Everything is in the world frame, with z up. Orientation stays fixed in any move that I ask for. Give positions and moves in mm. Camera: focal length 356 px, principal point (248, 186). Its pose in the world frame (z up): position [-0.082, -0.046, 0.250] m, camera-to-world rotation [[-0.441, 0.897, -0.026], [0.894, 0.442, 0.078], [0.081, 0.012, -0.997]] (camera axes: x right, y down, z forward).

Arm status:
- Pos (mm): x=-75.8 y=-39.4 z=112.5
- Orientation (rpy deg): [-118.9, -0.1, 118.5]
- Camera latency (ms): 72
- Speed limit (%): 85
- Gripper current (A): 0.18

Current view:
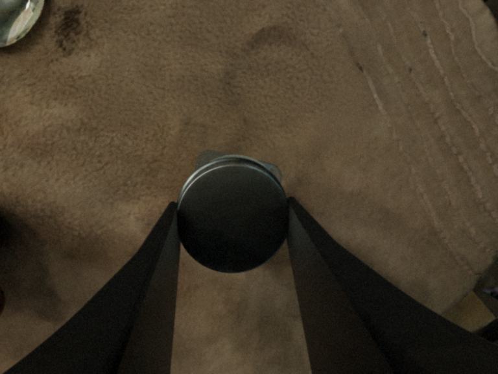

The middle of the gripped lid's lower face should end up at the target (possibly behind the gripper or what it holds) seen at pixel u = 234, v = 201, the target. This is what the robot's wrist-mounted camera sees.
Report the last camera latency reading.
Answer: 72 ms
